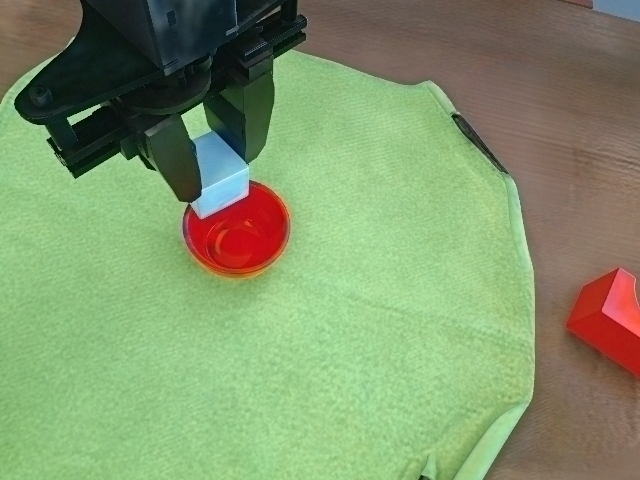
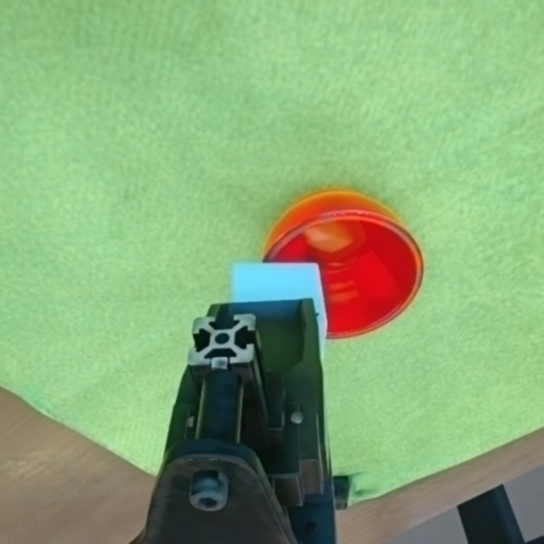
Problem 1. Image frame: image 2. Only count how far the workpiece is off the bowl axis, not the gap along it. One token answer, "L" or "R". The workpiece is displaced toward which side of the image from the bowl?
L
